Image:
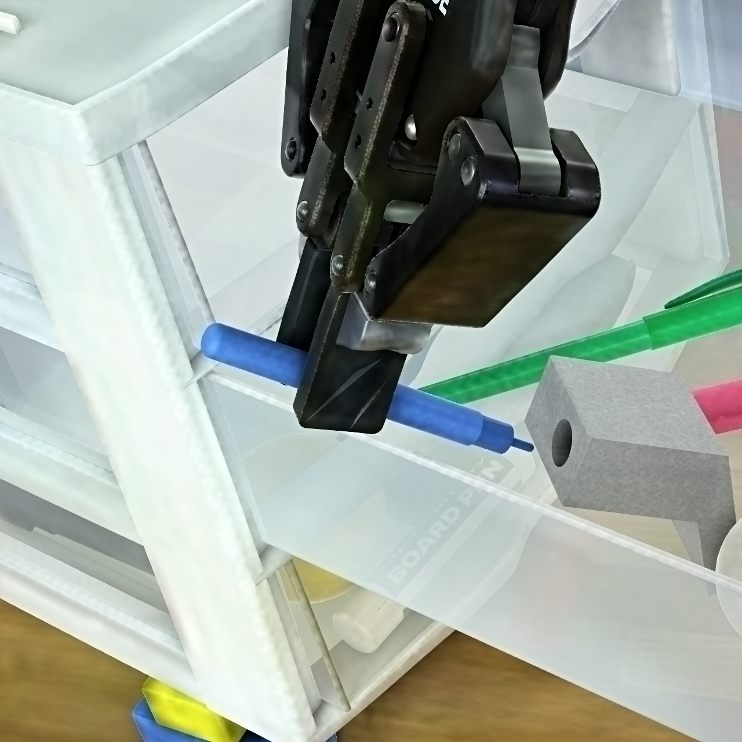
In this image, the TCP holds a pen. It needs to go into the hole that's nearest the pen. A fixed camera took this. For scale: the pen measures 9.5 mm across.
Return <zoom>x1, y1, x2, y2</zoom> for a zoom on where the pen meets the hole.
<zoom>360, 340, 590, 570</zoom>
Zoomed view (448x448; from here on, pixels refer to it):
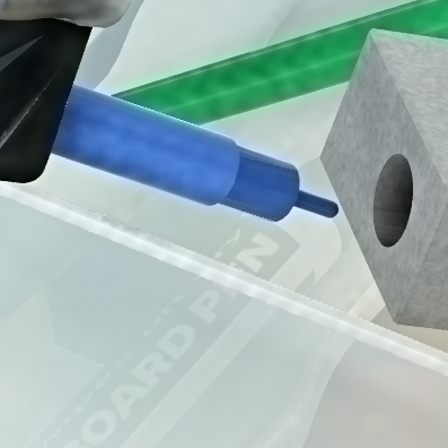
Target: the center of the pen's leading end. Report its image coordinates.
(336, 211)
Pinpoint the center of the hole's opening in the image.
(392, 200)
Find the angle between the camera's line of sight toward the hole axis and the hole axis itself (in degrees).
66.0°
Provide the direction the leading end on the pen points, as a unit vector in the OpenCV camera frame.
[0.82, 0.28, 0.51]
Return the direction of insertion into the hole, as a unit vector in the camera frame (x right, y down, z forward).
[0.94, 0.13, 0.32]
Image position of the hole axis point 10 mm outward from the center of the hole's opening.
(324, 191)
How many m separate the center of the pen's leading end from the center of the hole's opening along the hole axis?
0.0072 m
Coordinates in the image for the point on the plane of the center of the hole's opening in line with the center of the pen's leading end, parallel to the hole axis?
(386, 218)
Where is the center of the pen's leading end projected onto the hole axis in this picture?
(343, 193)
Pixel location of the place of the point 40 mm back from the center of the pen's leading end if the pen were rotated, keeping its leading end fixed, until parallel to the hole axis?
(54, 174)
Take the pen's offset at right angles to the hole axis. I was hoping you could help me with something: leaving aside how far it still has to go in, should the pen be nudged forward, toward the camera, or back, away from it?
forward
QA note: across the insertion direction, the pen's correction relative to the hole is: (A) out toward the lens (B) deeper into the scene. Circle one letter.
A
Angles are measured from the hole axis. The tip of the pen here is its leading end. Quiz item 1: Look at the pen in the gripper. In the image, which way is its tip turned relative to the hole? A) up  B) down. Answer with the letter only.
B
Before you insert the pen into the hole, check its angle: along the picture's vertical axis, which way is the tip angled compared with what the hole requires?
Down
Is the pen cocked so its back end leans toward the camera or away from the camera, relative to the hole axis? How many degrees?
toward, 12.7°
